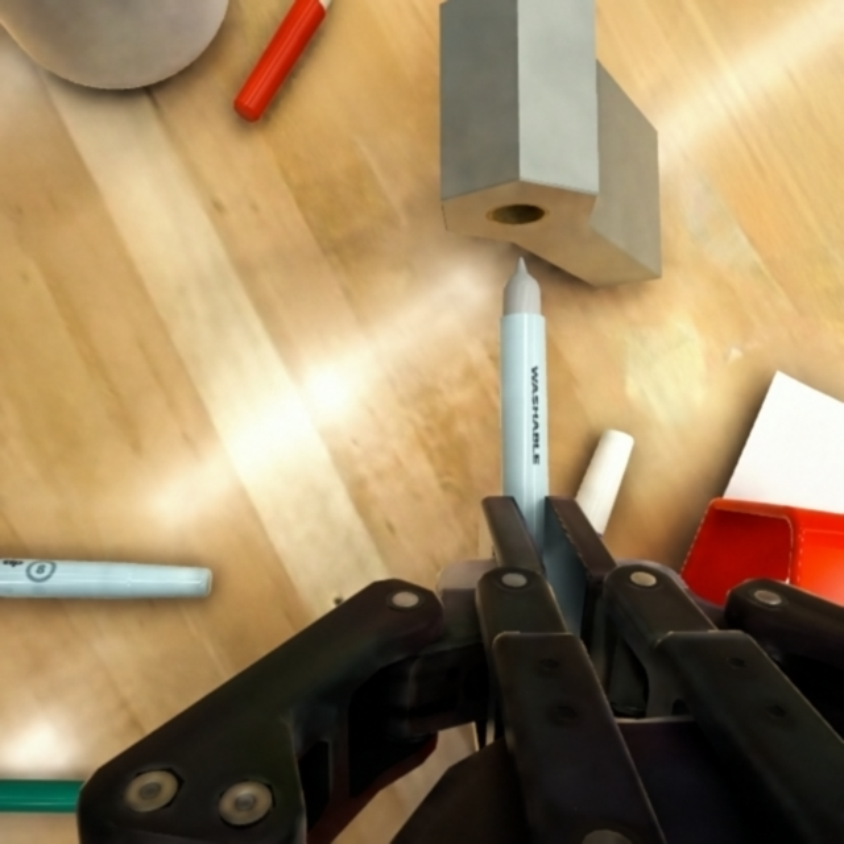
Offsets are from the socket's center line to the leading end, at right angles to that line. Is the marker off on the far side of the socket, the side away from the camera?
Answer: Yes

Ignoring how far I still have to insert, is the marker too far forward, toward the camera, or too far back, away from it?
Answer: It's too far back.

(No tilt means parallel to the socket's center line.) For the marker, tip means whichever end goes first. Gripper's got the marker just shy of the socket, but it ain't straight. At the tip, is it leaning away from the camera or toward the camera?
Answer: Away
